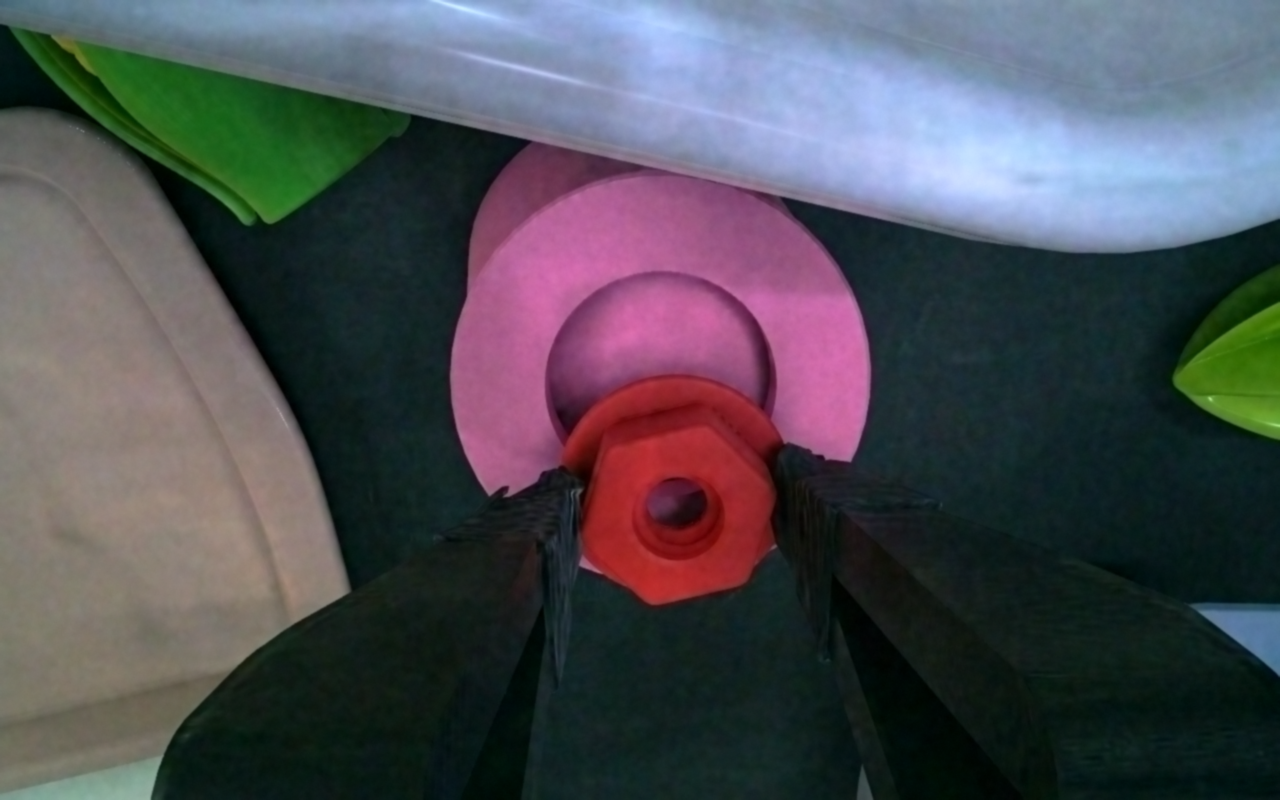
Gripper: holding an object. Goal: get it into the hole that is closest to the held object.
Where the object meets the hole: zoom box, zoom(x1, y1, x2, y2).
zoom(300, 80, 1020, 800)
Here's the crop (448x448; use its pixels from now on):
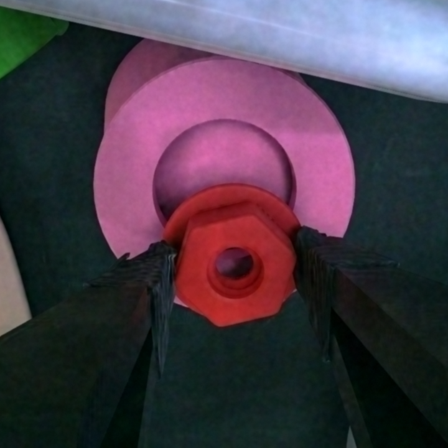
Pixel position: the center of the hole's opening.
(224, 191)
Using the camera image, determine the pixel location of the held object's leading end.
(233, 252)
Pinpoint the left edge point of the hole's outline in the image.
(152, 199)
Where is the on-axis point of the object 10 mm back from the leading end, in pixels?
(234, 267)
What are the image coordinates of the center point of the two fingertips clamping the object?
(233, 247)
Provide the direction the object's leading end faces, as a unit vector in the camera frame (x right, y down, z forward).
[-0.01, -0.26, 0.97]
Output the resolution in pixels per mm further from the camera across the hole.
4.0
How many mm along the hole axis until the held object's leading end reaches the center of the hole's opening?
Can't tell exactly from nearly end-on: roughly 0 to 12 mm. A side view would settle it.
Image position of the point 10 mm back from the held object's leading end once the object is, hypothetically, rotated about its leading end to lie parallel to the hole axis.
(234, 266)
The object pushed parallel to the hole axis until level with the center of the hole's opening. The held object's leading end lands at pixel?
(231, 242)
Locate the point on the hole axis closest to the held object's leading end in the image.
(225, 198)
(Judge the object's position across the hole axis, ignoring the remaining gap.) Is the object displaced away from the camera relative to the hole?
Yes
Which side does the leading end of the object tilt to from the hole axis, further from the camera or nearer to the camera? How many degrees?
1.5° nearer
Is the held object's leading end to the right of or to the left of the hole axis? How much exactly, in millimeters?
0 mm
